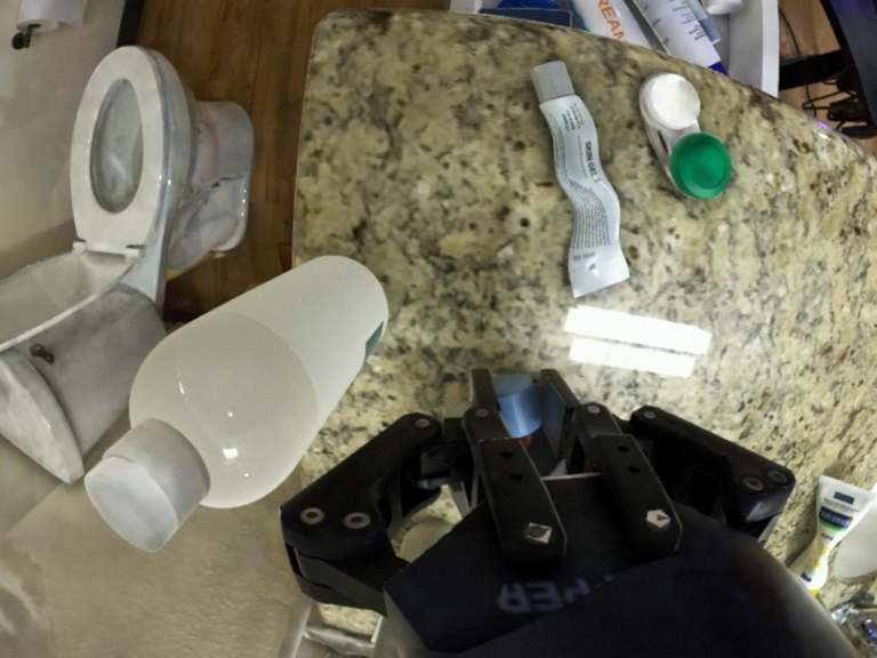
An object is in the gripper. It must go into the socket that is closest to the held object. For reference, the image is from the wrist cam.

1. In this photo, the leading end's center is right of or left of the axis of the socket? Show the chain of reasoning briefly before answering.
Leading end at (518, 424), socket at (506, 441)
Gap along the axis ≈ 9.0 mm
Pushed straight in, it lands at (522, 441)
Its miss has a component of 16.0 px right
Scale that way ≈ 2.27 px/mm
Offset = 16.0 / 2.27 = 7.0 mm
Answer: Right
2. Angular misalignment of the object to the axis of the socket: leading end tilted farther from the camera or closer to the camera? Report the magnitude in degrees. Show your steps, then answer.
If it were straight, the object would be seen about 57° from end-on
It's seen about 60° from end-on
Its rear end leans 60 - 57 = 3° farther from the camera, so its leading end points closer to the camera
Answer: 3° closer
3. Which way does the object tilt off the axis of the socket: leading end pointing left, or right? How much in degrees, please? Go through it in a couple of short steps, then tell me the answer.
Leading end at (518, 424)
10 mm back along its center line: (513, 404)
If it were straight, that would be at (513, 405)
The difference has a component of 0.1 px left
At about 2.4 px/mm, that's 0.1 / 2.4 = 0.0 mm
Its rear end leans asin(0.0 / 10) = 0° that way
Answer: 0°
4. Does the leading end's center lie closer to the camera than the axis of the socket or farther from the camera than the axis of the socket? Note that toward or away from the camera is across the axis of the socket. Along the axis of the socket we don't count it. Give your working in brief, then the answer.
Leading end at (518, 424), socket at (506, 441)
Gap along the axis ≈ 9.0 mm
Pushed straight in, it lands at (522, 441)
Its miss has a component of 3.7 px closer to the camera
Scale that way ≈ 1.29 px/mm
Offset = 3.7 / 1.29 = 2.9 mm
Answer: Closer
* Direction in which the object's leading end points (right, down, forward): [0.29, 0.92, 0.24]
